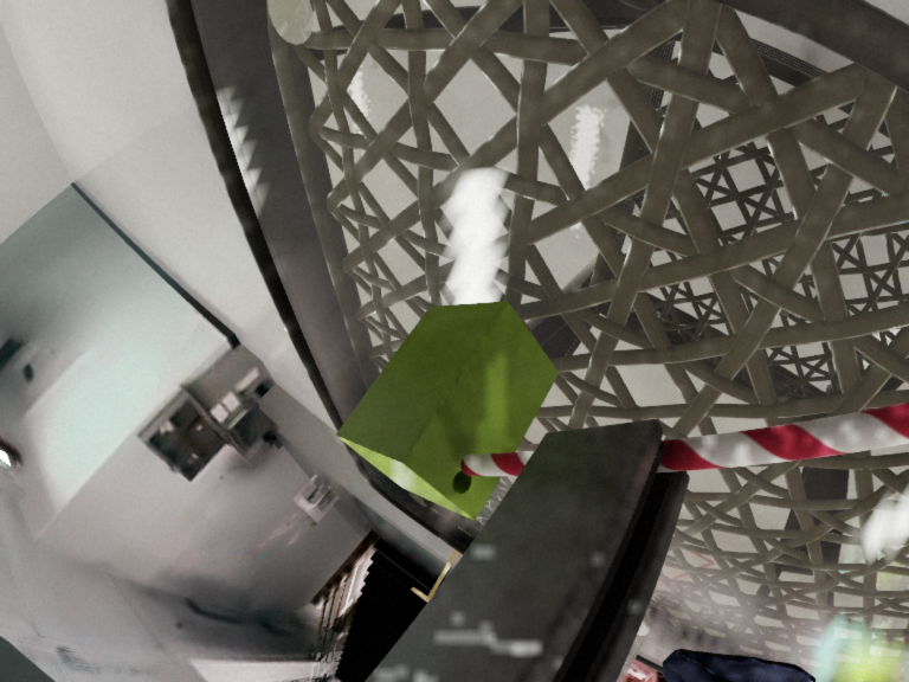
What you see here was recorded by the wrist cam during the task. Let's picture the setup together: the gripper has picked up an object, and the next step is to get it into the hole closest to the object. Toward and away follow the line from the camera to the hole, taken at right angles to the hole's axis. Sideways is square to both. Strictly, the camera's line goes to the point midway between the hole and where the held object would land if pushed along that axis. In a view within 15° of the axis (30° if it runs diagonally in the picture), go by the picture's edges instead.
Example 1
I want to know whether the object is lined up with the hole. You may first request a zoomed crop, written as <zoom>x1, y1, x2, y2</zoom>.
<zoom>430, 410, 550, 530</zoom>
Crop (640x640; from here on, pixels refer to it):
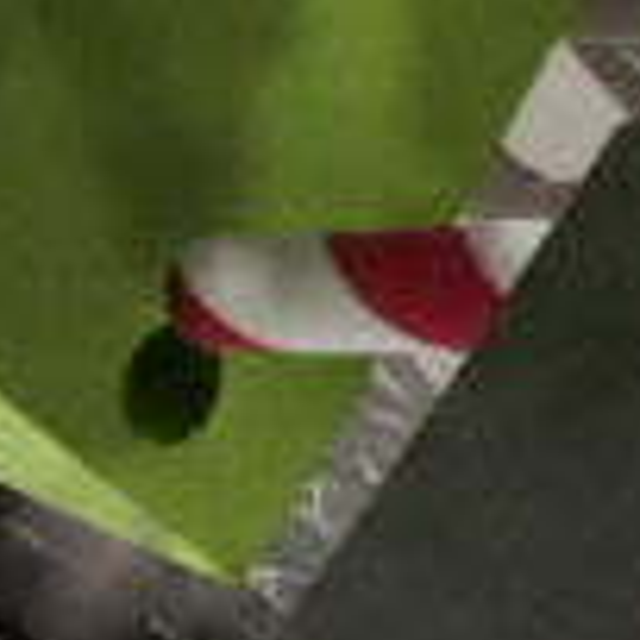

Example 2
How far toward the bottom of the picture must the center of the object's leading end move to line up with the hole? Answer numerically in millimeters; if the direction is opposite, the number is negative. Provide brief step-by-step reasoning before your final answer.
Leading end at (211, 293), hole at (173, 383)
Gap along the axis ≈ 1.7 mm
Pushed straight in, it lands at (191, 287)
Its miss has a component of 97.2 px toward the top of the picture
Scale that way ≈ 17.25 px/mm
Offset = 97.2 / 17.25 = 5.6 mm
Answer: +5.6

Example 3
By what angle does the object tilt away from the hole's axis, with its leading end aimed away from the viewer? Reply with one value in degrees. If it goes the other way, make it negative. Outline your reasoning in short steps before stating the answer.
Leading end at (211, 293)
10 mm back along its center line: (326, 291)
If it were straight, that would be at (333, 331)
The difference has a component of 16.6 px toward the viewer
At about 12.72 px/mm, that's 16.6 / 12.72 = 1.3 mm
Its back end leans asin(1.3 / 10) = 7° that way, so its leading end points away from the viewer
Answer: +7

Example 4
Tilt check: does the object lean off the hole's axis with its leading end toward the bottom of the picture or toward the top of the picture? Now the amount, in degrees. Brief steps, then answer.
Leading end at (211, 293)
10 mm back along its center line: (326, 291)
If it were straight, that would be at (333, 331)
The difference has a component of 34.9 px toward the top of the picture
At about 18.44 px/mm, that's 34.9 / 18.44 = 1.9 mm
Its back end leans asin(1.9 / 10) = 11° that way, so its leading end points toward the bottom of the picture
Answer: Down, 11°

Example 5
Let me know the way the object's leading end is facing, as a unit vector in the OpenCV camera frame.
[-0.59, 0.21, 0.78]

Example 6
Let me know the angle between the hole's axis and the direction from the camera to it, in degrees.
44°

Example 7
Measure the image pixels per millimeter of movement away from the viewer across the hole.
12.6
